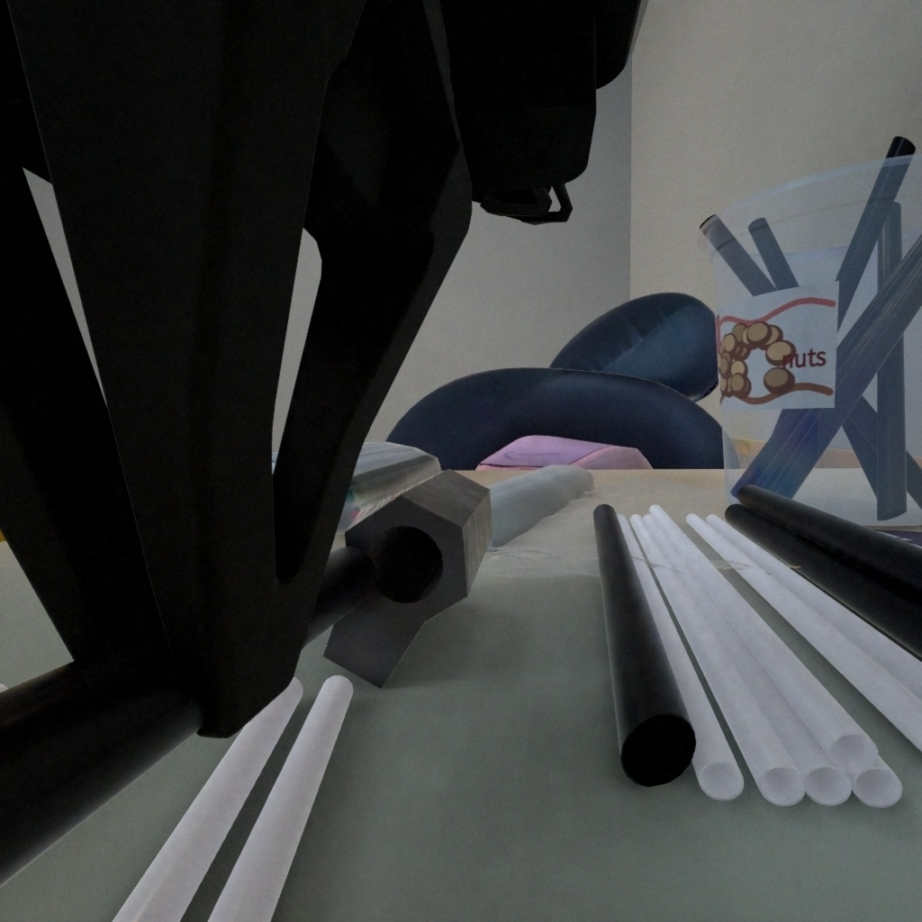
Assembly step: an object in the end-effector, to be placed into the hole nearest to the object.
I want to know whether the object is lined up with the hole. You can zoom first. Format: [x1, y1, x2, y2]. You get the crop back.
[200, 420, 470, 690]
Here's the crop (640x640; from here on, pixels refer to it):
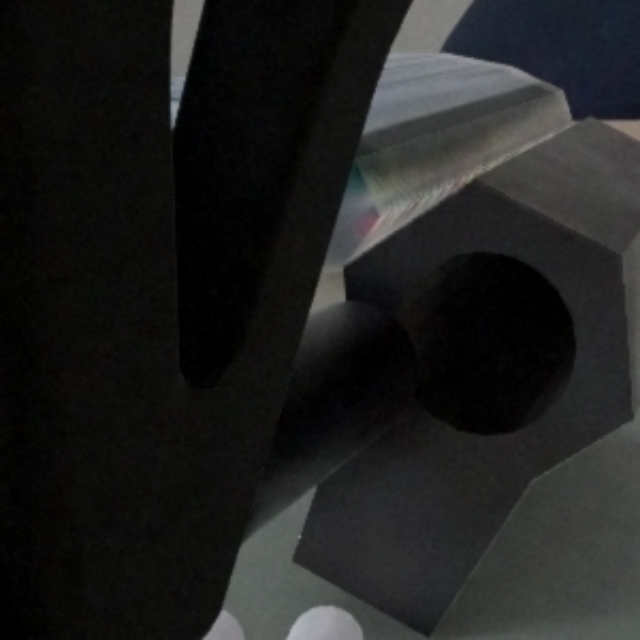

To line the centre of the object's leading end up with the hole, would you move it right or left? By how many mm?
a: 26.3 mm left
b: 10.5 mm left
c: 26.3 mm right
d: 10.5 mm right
d

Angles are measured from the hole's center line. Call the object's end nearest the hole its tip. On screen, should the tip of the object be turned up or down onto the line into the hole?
up

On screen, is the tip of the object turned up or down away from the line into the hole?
down

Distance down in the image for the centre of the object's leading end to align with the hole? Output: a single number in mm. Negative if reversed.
-1.7

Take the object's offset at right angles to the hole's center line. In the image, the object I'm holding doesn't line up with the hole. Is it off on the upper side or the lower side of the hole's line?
lower

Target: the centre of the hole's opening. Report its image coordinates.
(484, 344)

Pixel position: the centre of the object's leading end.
(352, 369)

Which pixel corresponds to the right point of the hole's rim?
(576, 347)

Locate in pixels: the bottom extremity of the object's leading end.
(351, 438)

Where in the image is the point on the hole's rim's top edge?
(483, 251)

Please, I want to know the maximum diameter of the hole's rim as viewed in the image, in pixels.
186 px

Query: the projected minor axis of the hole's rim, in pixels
176 px

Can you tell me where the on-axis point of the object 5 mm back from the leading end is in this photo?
(330, 382)

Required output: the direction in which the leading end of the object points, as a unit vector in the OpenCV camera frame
[0.14, 0.01, 0.99]

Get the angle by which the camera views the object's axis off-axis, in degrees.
23 degrees

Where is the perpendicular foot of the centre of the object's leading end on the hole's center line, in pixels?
(474, 354)

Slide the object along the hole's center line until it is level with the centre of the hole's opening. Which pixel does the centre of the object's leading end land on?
(364, 359)

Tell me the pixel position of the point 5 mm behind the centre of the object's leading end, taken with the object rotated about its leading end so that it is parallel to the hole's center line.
(329, 387)
